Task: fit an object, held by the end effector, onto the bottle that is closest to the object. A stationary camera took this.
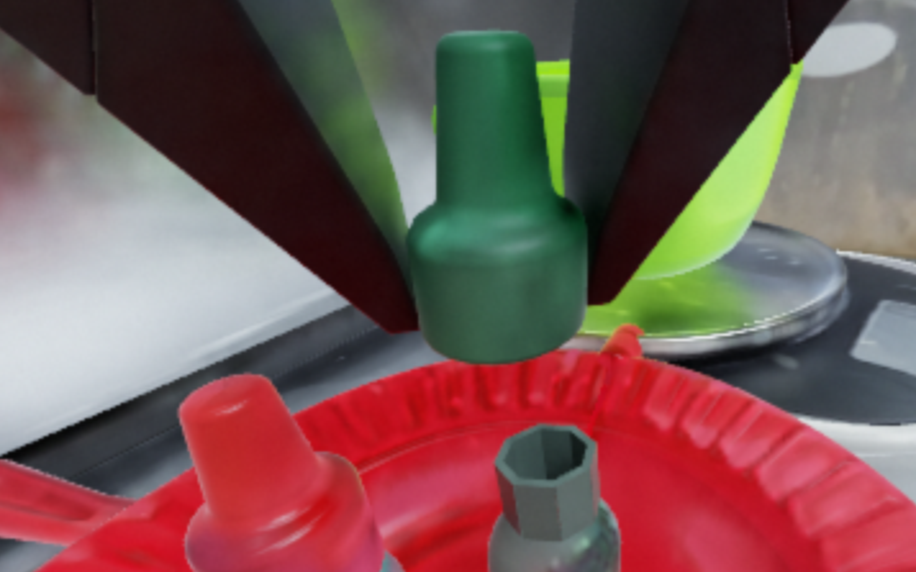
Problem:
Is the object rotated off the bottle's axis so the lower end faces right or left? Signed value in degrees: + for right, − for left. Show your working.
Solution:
Lower end at (506, 323)
30 mm back along its center line: (468, 42)
If it were straight, that would be at (462, 42)
The difference has a component of 6.7 px right
At about 10.76 px/mm, that's 6.7 / 10.76 = 0.6 mm
Its top leans asin(0.6 / 30) = 1° that way, so its lower end points left
Answer: -1
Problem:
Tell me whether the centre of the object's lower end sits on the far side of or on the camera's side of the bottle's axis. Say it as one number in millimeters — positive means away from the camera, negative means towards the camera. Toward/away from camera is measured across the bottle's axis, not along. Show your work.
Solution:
Lower end at (506, 323), bottle at (545, 452)
Gap along the axis ≈ 24.0 mm
Pushed straight on, it lands at (529, 471)
Its miss has a component of 15.6 px towards the camera
Scale that way ≈ 4.19 px/mm
Offset = 15.6 / 4.19 = 3.7 mm
Answer: -3.7
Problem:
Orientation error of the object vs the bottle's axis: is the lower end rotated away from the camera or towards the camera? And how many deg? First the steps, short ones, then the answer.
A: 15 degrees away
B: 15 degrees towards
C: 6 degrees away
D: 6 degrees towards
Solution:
If it were straight, the object would be seen about 66° from end-on
It's seen about 60° from end-on
Its top leans 66 - 60 = 6° towards the camera, so its lower end points away from the camera
Answer: C
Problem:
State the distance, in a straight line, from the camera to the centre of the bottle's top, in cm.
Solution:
8.3 cm
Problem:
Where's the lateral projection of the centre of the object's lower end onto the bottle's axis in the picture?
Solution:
(526, 309)
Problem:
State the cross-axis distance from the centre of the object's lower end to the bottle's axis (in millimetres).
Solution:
4.7 mm
